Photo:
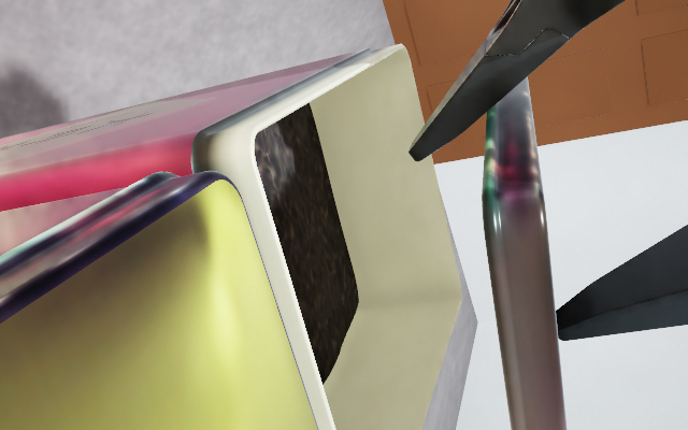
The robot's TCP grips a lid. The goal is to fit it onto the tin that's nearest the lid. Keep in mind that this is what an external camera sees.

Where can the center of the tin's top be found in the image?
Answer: (394, 244)

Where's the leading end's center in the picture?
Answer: (506, 265)

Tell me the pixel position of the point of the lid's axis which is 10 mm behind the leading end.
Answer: (542, 262)

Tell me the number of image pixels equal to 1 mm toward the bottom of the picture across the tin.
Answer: 3.9

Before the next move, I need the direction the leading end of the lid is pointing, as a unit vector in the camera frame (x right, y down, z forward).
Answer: [-0.96, 0.10, 0.26]

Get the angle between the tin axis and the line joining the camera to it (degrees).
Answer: 73

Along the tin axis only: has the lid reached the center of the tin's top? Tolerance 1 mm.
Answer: no

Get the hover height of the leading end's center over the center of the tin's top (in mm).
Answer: 22.6

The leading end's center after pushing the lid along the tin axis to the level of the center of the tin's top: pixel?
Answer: (429, 274)

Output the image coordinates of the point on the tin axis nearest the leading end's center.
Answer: (482, 232)

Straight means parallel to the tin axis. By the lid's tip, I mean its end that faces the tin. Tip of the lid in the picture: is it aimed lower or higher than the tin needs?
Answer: higher

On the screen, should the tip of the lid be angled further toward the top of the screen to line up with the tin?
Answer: No

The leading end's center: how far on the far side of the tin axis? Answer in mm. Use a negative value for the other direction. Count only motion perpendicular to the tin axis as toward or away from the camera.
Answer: +30.7

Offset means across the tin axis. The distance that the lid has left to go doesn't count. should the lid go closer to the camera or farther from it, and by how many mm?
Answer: closer to the camera, 30.7 mm

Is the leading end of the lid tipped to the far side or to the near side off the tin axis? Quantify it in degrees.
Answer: 6° to the near side

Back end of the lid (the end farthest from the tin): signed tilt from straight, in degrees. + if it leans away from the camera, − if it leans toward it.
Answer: 6°

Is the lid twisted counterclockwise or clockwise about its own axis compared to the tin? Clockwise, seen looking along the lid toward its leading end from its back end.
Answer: counterclockwise

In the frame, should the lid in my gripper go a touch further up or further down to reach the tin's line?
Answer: up

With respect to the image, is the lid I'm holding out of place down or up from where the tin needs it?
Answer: down
